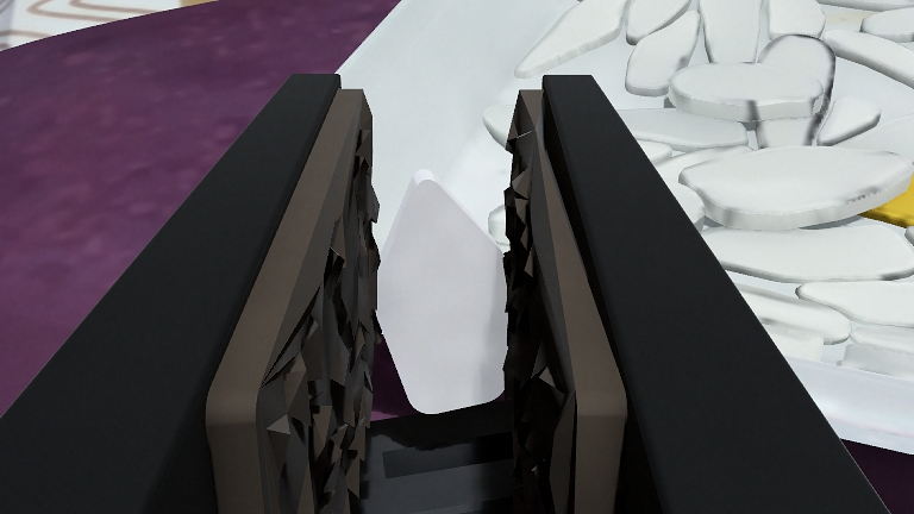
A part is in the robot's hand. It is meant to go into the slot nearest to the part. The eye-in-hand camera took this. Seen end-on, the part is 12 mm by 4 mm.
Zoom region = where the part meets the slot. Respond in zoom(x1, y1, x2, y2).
zoom(200, 14, 700, 514)
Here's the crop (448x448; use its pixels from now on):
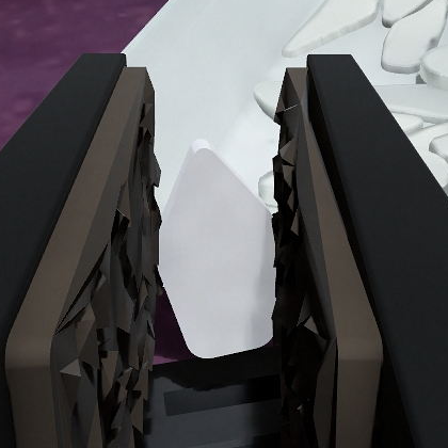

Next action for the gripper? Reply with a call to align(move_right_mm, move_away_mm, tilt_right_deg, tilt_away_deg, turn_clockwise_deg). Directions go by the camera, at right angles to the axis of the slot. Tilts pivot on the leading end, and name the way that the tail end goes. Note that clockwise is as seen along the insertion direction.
align(-0.4, -0.5, 0, 6, 0)

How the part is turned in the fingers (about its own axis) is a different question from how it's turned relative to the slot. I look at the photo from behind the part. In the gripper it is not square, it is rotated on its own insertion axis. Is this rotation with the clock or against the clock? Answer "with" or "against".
against

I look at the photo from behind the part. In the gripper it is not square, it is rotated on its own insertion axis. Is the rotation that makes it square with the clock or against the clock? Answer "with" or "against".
with

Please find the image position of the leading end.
(230, 345)

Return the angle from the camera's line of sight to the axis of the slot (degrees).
66°

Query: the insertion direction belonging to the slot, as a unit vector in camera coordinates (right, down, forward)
[0.12, 0.97, 0.21]

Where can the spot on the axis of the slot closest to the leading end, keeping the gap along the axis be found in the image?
(226, 347)

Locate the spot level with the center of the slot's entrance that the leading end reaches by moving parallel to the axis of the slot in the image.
(236, 390)

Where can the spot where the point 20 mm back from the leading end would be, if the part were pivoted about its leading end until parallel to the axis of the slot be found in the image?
(206, 152)
